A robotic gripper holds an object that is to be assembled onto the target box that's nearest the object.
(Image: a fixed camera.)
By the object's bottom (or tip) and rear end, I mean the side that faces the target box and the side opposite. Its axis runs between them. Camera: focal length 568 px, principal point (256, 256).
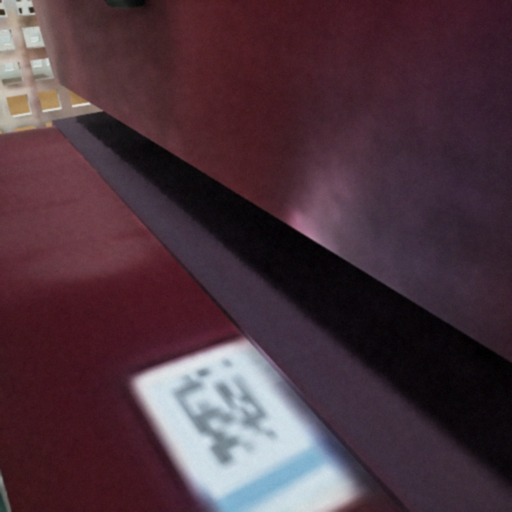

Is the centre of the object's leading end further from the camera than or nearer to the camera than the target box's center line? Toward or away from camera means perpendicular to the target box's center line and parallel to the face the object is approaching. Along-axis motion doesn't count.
nearer
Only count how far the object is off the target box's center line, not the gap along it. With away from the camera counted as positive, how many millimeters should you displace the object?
1.9 mm
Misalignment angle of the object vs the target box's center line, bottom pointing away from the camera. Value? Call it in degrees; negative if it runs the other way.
+0.6
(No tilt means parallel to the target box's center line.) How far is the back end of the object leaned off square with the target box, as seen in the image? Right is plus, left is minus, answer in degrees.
-7.0°
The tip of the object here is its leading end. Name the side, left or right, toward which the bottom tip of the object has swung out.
right
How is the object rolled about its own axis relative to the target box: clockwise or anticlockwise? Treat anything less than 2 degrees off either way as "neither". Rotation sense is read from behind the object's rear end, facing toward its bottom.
neither
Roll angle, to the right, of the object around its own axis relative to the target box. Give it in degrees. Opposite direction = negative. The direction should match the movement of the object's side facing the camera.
+0.6
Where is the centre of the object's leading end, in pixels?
(276, 118)
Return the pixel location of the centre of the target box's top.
(254, 206)
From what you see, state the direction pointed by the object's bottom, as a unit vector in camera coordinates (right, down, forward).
[0.12, 0.85, 0.51]
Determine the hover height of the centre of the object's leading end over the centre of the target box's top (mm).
23.5 mm
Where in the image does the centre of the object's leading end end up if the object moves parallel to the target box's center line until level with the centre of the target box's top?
(273, 209)
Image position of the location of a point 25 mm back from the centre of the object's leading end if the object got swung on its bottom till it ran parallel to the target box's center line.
(279, 2)
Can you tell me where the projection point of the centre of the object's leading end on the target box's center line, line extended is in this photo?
(254, 116)
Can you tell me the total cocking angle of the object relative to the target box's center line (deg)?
7.1 degrees
